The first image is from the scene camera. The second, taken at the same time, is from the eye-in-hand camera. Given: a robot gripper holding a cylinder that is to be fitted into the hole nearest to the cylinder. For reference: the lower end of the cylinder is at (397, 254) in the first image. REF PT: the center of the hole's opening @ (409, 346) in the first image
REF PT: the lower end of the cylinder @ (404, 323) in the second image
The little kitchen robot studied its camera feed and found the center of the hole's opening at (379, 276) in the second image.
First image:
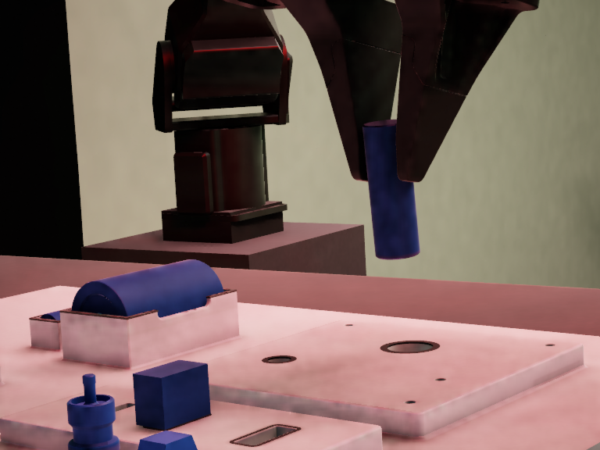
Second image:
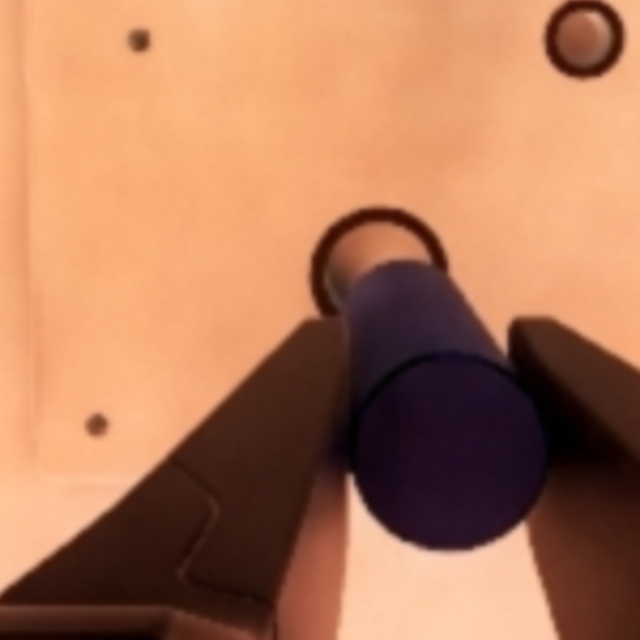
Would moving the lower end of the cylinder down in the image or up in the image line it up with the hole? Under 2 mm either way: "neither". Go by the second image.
down

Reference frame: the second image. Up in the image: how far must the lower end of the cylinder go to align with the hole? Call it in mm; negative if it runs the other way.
-2.7

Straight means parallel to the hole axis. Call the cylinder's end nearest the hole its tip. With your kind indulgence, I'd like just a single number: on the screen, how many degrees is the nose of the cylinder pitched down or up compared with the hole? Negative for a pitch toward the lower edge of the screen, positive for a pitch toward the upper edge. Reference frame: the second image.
-4.5°
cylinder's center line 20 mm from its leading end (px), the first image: (392, 201)
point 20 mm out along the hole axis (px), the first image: (407, 293)
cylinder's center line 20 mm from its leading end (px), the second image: (418, 363)
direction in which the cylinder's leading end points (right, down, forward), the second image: [-0.02, 0.00, 1.00]
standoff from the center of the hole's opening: 34.7 mm
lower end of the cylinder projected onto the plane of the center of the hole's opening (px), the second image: (389, 259)
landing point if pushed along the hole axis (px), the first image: (402, 347)
